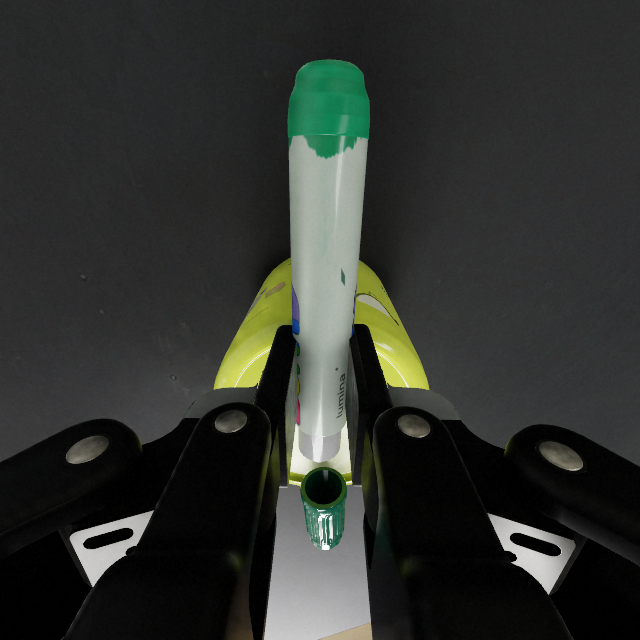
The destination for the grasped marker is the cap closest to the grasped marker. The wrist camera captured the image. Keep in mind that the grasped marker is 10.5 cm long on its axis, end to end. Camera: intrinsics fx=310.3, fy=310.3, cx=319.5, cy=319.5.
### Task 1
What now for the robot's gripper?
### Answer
Tilt the grasped marker's back end 3° left, pivoting on its leading end. Shift the grasped marker 1.2 mm right and 9.7 mm farther from the camera. Then guide it straight in.
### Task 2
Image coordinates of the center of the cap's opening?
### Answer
[323, 486]
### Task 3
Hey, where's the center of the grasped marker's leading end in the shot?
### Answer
[318, 460]
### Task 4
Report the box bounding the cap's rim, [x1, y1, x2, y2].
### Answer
[304, 470, 342, 504]
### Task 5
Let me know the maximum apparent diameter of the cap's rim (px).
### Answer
37
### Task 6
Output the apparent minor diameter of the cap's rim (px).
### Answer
34
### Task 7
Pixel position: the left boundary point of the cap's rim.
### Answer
[304, 487]
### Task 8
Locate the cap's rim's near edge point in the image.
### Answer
[324, 504]
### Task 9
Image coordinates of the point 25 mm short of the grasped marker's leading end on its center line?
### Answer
[320, 401]
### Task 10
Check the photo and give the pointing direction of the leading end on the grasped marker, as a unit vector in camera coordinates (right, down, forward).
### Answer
[-0.02, 0.90, 0.43]
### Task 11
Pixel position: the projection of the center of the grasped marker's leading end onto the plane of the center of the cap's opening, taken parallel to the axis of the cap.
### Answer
[321, 510]
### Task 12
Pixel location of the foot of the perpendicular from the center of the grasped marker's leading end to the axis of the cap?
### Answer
[320, 437]
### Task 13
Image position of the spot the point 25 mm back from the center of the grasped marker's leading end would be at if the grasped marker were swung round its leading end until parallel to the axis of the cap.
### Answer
[315, 401]
